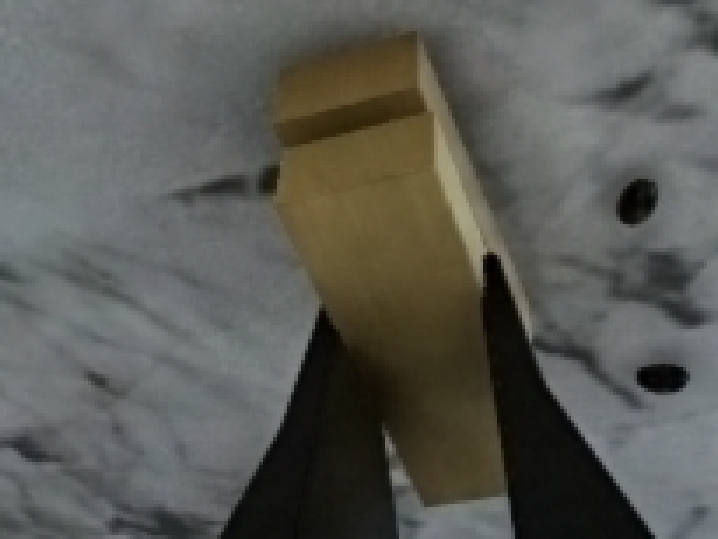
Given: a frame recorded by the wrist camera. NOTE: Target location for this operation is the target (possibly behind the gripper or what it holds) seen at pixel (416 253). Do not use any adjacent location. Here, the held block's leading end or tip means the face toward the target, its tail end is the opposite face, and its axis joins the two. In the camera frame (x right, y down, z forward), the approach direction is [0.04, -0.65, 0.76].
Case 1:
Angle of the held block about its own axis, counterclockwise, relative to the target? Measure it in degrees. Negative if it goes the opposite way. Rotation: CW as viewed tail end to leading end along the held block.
0
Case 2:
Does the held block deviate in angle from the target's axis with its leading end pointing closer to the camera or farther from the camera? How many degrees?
Farther, 8°
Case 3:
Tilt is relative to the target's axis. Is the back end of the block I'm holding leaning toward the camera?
Yes.
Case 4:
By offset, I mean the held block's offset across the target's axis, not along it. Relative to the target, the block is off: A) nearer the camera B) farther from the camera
B
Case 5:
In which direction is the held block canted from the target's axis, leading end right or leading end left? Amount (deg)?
Right, 1°
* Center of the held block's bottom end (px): x=428, y=297
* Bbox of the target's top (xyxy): [267, 83, 536, 380]
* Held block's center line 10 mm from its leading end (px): x=428, y=339
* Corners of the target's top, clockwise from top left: x=267, y=124, x=420, y=83, x=536, y=358, x=413, y=380
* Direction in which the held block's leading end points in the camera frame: [0.07, -0.54, 0.84]
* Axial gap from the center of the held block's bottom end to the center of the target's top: 8.2 mm
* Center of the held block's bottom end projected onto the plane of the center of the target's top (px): x=427, y=260
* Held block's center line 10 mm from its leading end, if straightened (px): x=430, y=344
